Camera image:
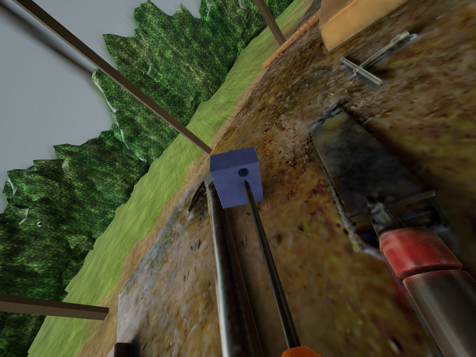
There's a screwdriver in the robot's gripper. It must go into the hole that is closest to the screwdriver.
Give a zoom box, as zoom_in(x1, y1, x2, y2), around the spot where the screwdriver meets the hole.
zoom_in(200, 140, 300, 240)
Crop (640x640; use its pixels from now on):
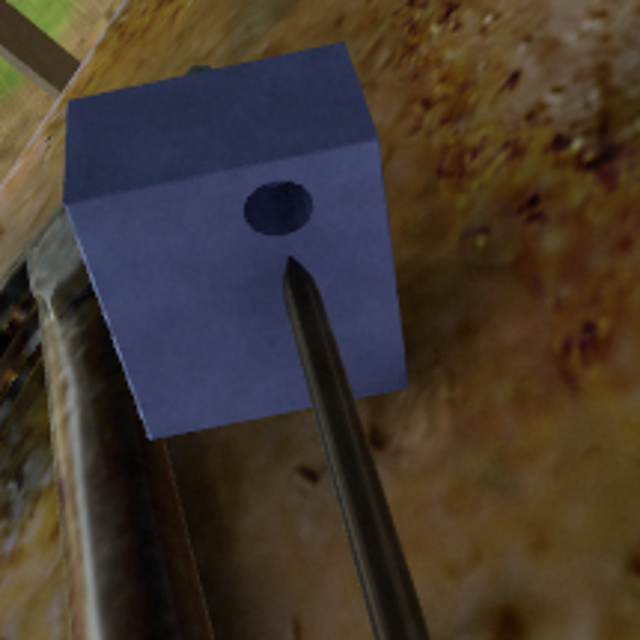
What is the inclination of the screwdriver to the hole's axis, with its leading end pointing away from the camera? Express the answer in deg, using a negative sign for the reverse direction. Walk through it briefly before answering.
Leading end at (290, 258)
50 mm back along its center line: (356, 485)
If it were straight, that would be at (345, 517)
The difference has a component of 26.8 px nearer to the camera
At about 5.03 px/mm, that's 26.8 / 5.03 = 5.3 mm
Its rear end leans asin(5.3 / 50) = 6° that way, so its leading end points further from the camera
Answer: +6
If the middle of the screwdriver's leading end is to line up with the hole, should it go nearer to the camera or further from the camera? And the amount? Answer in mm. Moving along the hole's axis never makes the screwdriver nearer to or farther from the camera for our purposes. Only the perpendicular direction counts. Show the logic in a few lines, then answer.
Leading end at (290, 258), hole at (278, 209)
Gap along the axis ≈ 9.2 mm
Pushed straight in, it lands at (283, 222)
Its miss has a component of 14.6 px further from the camera
Scale that way ≈ 4.77 px/mm
Offset = 14.6 / 4.77 = 3.1 mm
Answer: Nearer, 3.1 mm
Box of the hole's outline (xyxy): [243, 180, 313, 236]
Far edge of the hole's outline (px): (284, 235)
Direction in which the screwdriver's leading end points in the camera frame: [-0.12, -0.54, 0.83]
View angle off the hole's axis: 38°
